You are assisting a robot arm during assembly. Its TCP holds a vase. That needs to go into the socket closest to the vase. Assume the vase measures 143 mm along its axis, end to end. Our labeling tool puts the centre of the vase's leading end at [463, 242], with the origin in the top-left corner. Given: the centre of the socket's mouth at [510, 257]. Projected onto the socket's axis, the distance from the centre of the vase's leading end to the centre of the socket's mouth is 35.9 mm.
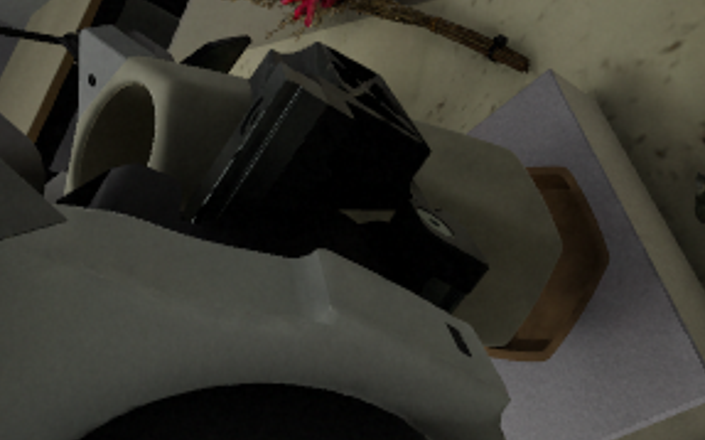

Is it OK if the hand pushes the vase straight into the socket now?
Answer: No. Tilt the vase's rear end 5.1° toward the top of the picture and 13.3° away from the viewer, pivoting on its leading end. Move the vase 2 mm toward the top of the picture and 9 mm away from the viewer. Then slide it straight in.
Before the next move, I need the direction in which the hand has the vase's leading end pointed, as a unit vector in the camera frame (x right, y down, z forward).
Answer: [0.67, 0.29, 0.68]
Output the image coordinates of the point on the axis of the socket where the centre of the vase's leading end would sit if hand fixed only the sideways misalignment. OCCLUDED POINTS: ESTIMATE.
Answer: [449, 229]
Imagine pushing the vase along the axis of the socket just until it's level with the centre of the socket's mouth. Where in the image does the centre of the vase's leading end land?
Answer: [524, 271]
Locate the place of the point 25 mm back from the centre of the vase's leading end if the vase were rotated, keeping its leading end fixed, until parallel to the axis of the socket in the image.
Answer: [414, 220]
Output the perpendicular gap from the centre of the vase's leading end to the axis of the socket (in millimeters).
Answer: 9
